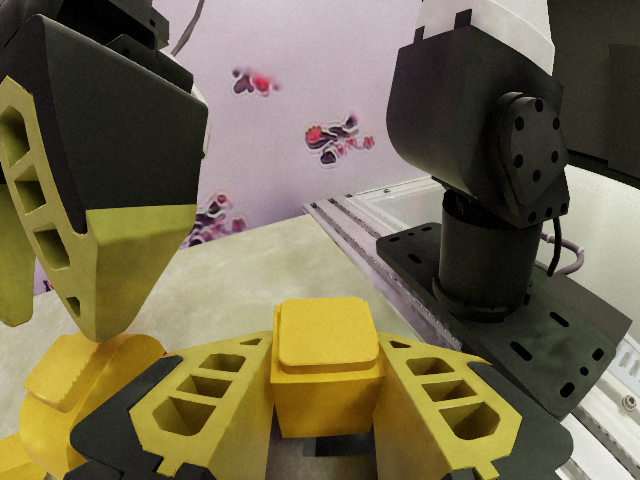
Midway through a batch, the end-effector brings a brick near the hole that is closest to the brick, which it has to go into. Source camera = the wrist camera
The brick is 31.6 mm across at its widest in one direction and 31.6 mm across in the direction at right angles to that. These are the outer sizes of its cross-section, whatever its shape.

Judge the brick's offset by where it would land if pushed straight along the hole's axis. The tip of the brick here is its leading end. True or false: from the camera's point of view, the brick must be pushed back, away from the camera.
False
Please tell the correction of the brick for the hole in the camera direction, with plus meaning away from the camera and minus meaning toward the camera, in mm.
-9 mm
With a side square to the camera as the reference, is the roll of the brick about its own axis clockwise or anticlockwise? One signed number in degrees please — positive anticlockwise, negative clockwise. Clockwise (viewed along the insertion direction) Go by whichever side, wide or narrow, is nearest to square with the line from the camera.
6
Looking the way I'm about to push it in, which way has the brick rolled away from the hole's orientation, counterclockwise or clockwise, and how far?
Counterclockwise, 6°.
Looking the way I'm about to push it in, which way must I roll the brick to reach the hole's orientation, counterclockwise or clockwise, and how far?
Clockwise, 6°.
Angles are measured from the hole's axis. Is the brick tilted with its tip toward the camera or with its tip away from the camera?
It's tilted 3° with its tip away from the camera.
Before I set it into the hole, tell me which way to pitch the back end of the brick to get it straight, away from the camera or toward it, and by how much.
Away from the camera by 3°
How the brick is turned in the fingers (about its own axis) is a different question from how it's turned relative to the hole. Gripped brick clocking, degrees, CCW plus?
+5°
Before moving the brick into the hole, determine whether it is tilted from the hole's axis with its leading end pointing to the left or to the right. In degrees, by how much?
9 deg left
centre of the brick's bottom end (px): (322, 400)
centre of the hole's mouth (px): (347, 418)
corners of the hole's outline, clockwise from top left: (308, 387), (384, 381), (394, 451), (302, 456)
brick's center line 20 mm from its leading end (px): (324, 372)
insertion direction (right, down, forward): [0.15, 0.88, 0.45]
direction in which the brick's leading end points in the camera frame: [-0.01, 0.88, 0.48]
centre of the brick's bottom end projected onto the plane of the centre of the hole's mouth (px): (324, 404)
